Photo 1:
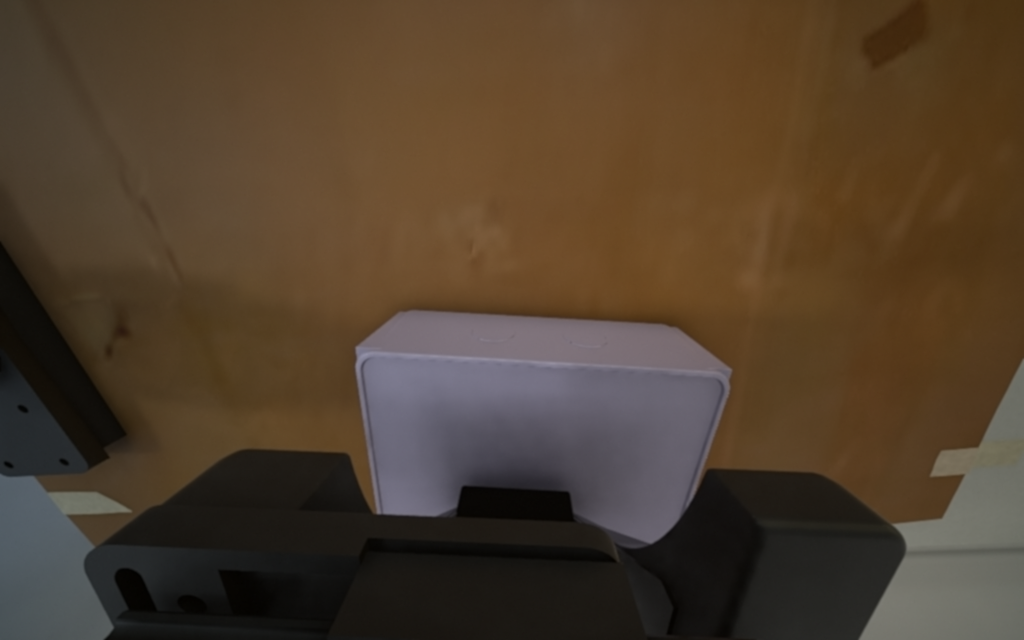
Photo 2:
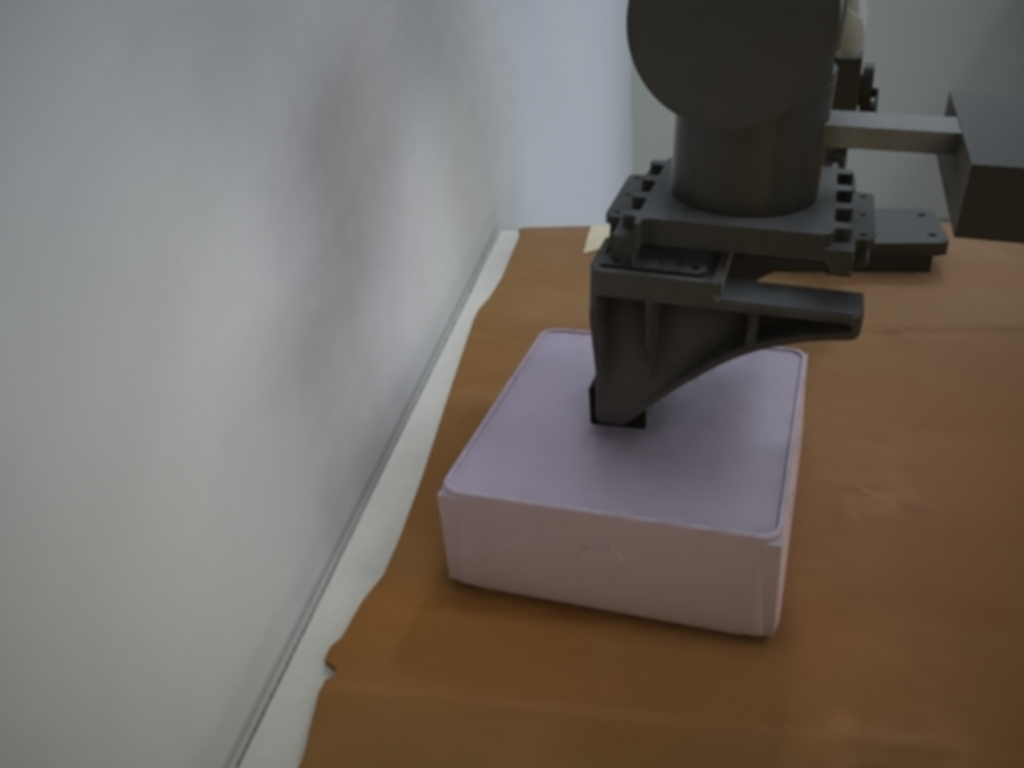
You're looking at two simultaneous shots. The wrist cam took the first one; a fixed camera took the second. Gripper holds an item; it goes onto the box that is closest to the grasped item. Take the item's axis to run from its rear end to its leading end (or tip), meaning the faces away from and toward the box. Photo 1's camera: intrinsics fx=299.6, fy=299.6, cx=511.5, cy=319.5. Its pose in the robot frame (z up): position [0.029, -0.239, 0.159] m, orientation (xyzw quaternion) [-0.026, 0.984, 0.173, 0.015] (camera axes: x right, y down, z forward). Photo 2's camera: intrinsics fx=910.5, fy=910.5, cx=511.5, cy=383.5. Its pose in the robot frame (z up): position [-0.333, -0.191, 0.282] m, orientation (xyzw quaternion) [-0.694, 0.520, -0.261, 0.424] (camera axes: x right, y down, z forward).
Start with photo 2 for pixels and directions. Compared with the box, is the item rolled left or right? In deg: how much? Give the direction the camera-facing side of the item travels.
right, 1 degree

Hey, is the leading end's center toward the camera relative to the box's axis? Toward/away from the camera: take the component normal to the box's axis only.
no

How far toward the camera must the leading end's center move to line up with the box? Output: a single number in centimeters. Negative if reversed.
+0.81

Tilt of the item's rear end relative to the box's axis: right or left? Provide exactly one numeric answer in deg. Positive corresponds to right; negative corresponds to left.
-1

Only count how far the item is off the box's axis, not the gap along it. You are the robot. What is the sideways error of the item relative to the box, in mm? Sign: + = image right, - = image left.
-4.7 mm

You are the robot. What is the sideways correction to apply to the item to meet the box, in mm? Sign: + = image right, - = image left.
+4.7 mm
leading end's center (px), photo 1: [514, 506]
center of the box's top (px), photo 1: [529, 490]
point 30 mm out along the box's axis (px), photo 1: [531, 559]
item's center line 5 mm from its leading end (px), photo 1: [514, 516]
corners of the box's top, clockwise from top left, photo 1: [359, 354], [727, 376], [655, 591], [390, 571]
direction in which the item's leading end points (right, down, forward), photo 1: [0.04, -0.35, 0.94]
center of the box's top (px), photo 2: [639, 414]
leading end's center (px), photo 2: [628, 399]
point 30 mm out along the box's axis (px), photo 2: [638, 358]
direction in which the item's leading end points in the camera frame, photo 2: [0.09, 0.86, 0.50]
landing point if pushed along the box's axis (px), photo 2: [629, 405]
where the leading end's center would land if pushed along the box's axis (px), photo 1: [514, 499]
